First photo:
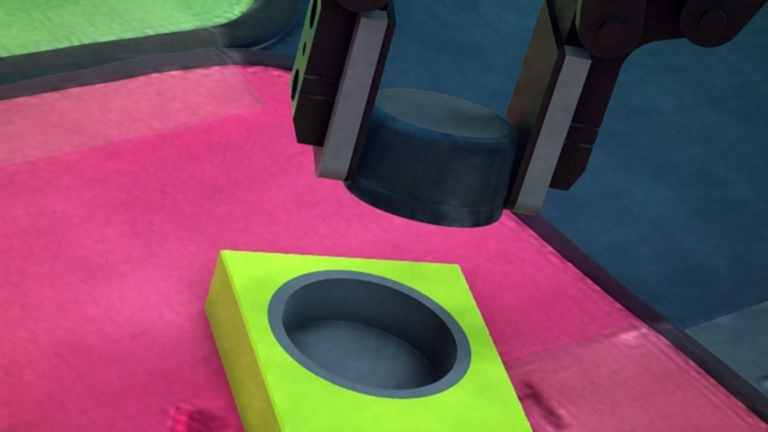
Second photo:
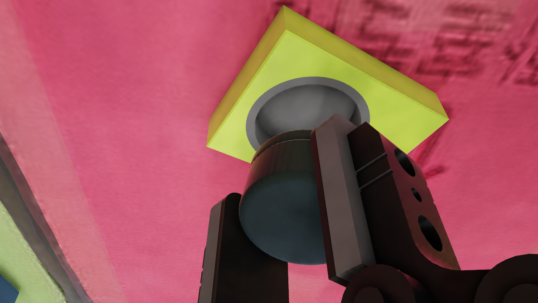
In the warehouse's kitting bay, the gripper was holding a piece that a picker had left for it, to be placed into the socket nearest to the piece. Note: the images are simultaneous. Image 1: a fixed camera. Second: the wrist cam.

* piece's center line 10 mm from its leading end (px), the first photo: [432, 150]
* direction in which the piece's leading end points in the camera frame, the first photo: [-0.22, 0.93, 0.30]
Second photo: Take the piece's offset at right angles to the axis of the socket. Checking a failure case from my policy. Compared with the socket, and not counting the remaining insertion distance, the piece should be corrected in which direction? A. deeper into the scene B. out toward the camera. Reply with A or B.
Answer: A
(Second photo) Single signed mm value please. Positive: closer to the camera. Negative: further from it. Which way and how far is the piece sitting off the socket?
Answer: 8
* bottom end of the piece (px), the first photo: [421, 198]
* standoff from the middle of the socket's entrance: 28 mm
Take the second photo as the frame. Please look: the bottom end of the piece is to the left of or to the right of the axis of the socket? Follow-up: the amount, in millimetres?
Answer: left, 2 mm
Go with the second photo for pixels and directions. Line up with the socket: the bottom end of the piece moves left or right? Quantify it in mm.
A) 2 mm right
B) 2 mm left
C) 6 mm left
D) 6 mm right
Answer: A
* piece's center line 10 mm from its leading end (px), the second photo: [304, 203]
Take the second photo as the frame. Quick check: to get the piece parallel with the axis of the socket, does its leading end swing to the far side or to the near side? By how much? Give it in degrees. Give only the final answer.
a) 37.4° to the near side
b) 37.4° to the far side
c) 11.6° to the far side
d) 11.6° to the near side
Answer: d
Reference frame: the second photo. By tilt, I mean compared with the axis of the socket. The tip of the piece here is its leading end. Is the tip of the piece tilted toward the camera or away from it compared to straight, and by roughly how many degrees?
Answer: Away from the camera, 11.6°
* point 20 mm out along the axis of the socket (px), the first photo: [395, 250]
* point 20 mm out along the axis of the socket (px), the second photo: [313, 173]
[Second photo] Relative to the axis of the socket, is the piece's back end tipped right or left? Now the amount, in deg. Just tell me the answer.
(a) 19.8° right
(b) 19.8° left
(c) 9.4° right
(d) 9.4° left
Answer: d
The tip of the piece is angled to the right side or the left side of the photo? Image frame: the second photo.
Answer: It is angled to the right side.
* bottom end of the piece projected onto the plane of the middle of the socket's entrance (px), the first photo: [385, 313]
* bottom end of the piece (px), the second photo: [307, 178]
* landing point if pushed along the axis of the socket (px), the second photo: [299, 110]
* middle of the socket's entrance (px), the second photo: [307, 127]
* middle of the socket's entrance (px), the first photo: [369, 332]
